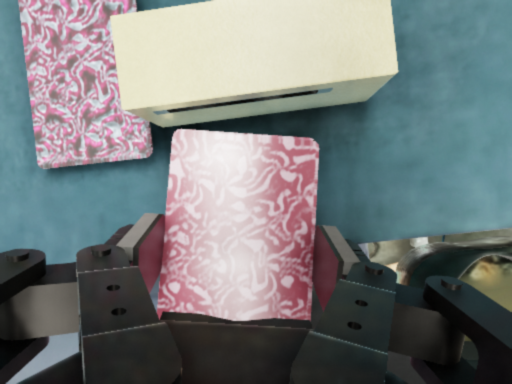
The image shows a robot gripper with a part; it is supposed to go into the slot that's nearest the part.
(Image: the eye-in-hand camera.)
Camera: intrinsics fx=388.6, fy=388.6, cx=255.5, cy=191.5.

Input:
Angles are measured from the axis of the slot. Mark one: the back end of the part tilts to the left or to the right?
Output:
left
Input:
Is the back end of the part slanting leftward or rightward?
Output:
It slants leftward.
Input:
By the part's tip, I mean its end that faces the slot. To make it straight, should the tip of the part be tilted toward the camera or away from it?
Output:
The tip should be tilted 6.9° toward the camera.
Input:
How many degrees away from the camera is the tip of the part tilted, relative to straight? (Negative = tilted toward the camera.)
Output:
6.9°
